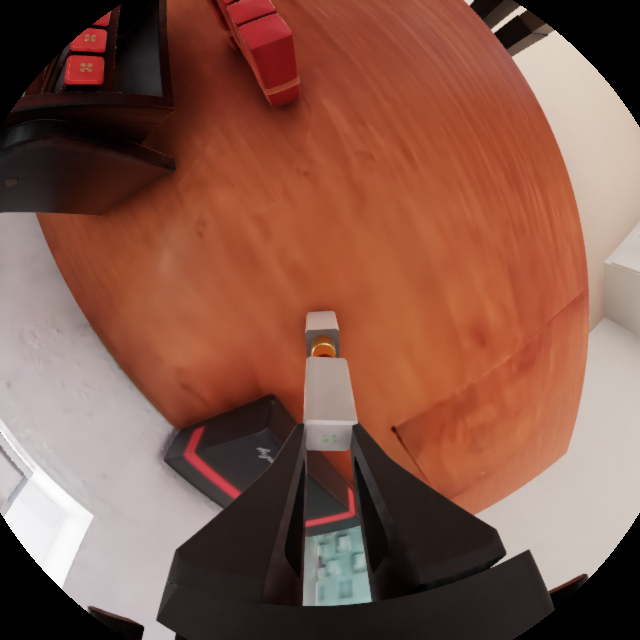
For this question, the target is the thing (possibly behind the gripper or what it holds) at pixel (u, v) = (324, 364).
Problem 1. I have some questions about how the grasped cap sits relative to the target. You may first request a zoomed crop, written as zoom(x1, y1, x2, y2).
zoom(270, 340, 390, 460)
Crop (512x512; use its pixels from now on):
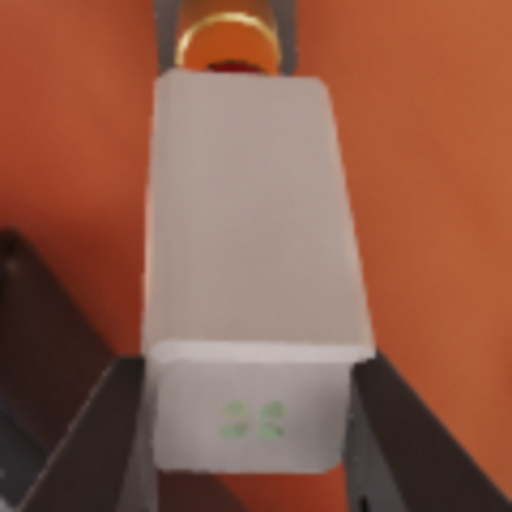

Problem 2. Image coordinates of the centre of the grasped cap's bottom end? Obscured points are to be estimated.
(235, 141)

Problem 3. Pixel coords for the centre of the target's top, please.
(232, 103)

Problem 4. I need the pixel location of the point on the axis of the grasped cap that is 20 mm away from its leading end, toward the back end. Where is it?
(242, 252)

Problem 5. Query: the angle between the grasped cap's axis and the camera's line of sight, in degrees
40

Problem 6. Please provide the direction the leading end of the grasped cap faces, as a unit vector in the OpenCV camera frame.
[-0.02, -0.47, 0.88]

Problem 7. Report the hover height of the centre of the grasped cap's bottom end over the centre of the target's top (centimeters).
0.54

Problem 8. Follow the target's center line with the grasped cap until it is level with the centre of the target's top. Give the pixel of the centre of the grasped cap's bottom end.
(233, 118)

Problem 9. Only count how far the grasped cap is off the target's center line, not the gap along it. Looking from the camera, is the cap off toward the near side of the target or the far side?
Far side

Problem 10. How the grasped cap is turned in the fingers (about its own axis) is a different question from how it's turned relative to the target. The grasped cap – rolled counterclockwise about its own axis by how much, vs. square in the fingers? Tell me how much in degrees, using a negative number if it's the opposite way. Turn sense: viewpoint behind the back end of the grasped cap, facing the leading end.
-8

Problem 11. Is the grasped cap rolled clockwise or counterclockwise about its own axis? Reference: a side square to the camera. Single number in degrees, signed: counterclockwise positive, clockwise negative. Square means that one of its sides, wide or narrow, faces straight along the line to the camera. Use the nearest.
-9

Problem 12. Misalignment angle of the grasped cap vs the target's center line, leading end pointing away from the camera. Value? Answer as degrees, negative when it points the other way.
-6

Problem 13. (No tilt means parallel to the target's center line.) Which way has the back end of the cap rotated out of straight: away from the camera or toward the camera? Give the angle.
Away from the camera, 6°
